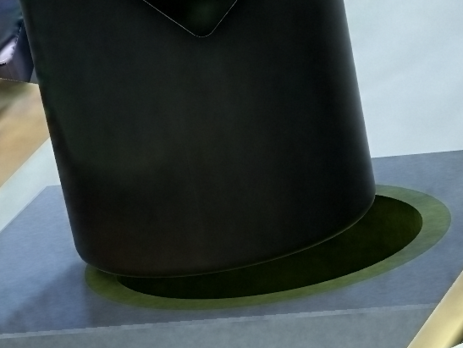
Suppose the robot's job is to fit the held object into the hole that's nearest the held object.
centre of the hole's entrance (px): (267, 242)
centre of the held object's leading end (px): (227, 226)
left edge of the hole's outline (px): (112, 269)
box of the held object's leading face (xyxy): [79, 176, 376, 281]
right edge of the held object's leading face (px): (375, 197)
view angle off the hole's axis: 72 degrees
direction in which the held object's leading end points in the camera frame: [0.18, 0.94, 0.30]
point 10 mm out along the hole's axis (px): (259, 197)
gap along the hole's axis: 3.4 mm
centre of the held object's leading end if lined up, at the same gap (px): (264, 227)
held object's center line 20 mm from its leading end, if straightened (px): (211, 135)
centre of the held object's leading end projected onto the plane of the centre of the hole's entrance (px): (230, 242)

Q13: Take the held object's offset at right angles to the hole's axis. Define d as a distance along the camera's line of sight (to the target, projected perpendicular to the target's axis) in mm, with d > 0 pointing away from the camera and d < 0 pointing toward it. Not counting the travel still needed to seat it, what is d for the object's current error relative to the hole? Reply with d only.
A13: 4.9

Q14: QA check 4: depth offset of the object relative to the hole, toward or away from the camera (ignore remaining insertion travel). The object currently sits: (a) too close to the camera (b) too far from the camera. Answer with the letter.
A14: b

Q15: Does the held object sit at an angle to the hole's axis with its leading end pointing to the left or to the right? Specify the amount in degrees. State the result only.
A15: 1 degree right
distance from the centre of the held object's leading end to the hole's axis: 9.0 mm
